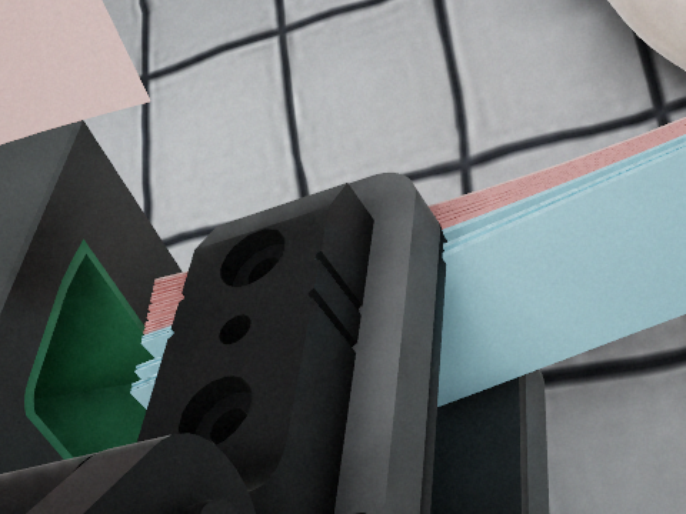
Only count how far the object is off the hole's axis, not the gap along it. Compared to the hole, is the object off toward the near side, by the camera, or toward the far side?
Toward the far side, 3 mm.
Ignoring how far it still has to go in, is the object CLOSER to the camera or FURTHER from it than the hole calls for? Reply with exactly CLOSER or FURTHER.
FURTHER
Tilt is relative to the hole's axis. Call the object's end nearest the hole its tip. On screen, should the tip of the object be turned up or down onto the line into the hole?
up
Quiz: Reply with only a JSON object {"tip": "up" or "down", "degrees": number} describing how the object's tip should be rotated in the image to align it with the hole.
{"tip": "up", "degrees": 8}
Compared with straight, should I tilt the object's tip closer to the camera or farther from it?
Closer to the camera.
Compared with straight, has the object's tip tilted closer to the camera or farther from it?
Farther from the camera.
